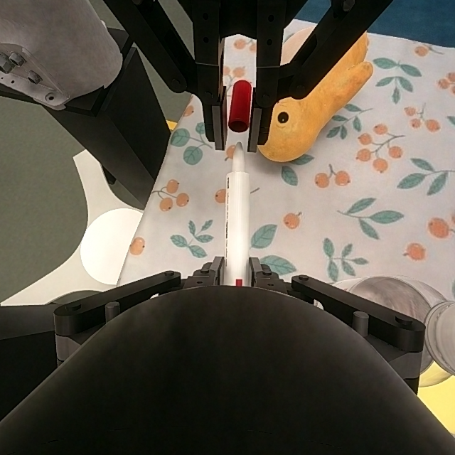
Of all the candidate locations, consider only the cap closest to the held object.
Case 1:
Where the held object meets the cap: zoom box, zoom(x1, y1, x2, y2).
zoom(200, 80, 300, 180)
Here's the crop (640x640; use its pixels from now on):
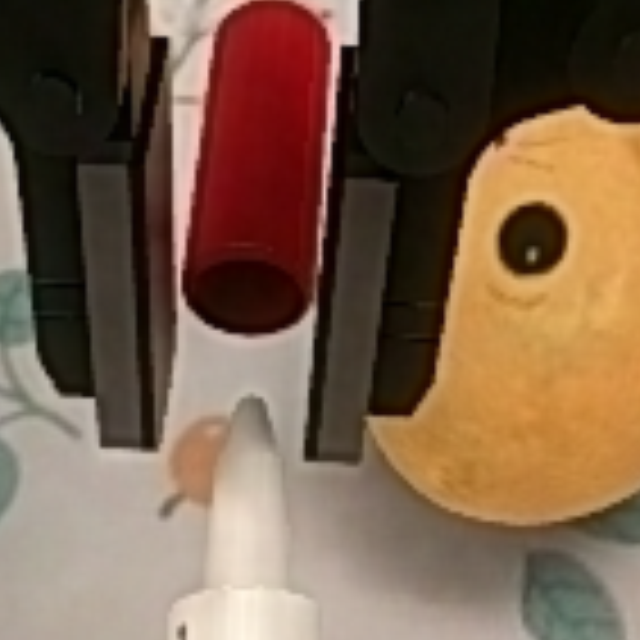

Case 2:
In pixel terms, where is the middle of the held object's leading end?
(251, 400)

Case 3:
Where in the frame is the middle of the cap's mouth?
(247, 298)

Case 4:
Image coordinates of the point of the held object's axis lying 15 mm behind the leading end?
(248, 522)

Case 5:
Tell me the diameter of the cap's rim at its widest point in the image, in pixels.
113

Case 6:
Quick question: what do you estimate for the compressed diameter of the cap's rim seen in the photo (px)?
75

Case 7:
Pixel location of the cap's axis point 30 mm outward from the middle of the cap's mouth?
(224, 521)

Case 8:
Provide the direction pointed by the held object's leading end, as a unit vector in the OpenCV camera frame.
[0.03, -0.99, 0.14]

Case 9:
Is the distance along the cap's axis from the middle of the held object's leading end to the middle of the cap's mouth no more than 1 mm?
no

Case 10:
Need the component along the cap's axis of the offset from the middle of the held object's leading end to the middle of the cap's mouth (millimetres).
13.9

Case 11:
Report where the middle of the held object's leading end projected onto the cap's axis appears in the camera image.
(237, 399)

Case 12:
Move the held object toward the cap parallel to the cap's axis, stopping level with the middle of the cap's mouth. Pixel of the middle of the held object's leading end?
(261, 299)

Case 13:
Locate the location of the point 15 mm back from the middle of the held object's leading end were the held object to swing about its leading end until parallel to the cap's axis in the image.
(240, 513)

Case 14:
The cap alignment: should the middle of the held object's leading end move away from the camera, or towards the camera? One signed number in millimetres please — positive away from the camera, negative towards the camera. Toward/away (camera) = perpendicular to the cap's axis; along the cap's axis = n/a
+0.1

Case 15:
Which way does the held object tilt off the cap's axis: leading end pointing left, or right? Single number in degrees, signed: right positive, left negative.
-4

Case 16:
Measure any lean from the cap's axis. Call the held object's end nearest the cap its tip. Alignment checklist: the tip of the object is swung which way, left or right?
left

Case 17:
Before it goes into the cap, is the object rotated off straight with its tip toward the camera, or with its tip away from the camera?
It's rotated with its tip toward the camera.

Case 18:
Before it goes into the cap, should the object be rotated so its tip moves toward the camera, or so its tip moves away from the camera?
It should be rotated so its tip moves away from the camera.
